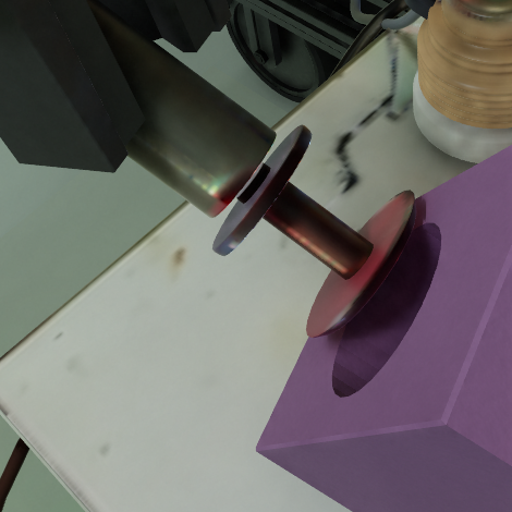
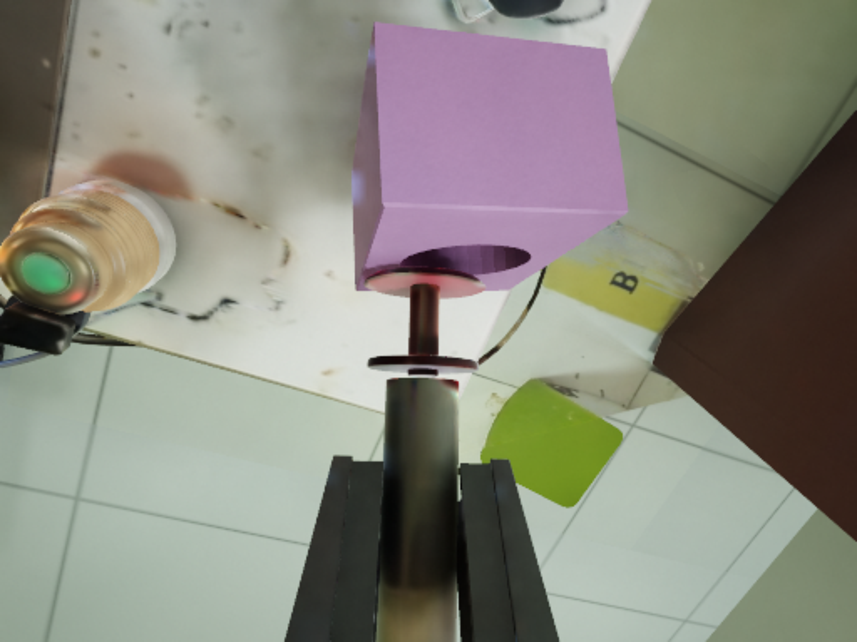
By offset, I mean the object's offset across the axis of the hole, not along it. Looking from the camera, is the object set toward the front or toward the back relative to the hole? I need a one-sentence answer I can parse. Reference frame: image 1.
It is set toward the back.

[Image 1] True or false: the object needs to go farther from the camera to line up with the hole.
False

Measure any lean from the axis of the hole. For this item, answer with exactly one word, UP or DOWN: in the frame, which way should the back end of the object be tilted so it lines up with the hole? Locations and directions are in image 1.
DOWN

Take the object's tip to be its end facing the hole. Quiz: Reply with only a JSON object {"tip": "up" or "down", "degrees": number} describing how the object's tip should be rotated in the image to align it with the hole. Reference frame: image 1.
{"tip": "up", "degrees": 5}

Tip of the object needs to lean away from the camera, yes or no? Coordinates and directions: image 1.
Yes

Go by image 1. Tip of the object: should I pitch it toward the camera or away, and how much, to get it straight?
Away, 2°

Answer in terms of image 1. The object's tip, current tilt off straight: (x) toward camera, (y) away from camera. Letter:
x

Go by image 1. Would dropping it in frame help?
Yes

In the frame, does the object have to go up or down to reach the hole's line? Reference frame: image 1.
It has to go down in the frame.

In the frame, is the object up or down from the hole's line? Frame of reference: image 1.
It's up from the line in the frame.
